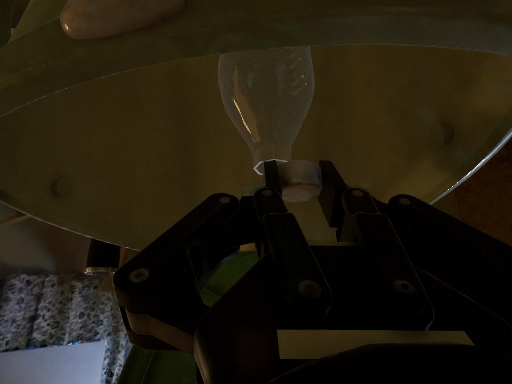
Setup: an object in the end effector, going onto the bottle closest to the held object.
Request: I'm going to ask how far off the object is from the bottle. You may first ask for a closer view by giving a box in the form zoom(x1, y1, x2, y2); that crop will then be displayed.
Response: zoom(200, 90, 360, 250)
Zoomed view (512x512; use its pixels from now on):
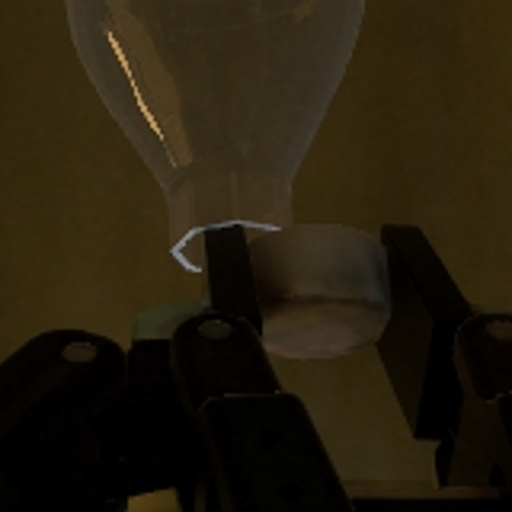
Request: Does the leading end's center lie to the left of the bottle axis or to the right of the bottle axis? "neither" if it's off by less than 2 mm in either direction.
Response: Right
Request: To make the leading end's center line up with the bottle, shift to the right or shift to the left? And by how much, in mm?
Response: 13.8 mm left
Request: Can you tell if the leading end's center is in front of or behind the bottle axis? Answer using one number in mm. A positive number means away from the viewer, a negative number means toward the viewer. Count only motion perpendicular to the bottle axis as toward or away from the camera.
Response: -0.2
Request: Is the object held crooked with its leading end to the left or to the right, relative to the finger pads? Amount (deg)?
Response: 0°
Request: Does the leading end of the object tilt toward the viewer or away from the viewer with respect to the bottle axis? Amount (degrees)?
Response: 4° away
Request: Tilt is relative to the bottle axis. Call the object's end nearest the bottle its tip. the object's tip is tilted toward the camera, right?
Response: no
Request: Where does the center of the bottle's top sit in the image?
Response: [232, 249]
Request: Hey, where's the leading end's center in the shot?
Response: [309, 260]
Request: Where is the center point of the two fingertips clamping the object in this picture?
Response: [307, 272]
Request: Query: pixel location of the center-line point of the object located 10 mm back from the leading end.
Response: [312, 309]
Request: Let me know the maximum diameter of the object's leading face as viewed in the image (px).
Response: 156
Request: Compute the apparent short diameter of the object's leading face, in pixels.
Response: 74
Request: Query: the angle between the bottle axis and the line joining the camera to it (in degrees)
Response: 64
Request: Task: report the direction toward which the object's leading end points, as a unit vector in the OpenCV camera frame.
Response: [0.00, -0.91, 0.42]
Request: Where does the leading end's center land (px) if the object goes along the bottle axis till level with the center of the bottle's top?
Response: [307, 242]
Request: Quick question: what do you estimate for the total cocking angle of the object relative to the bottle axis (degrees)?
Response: 4
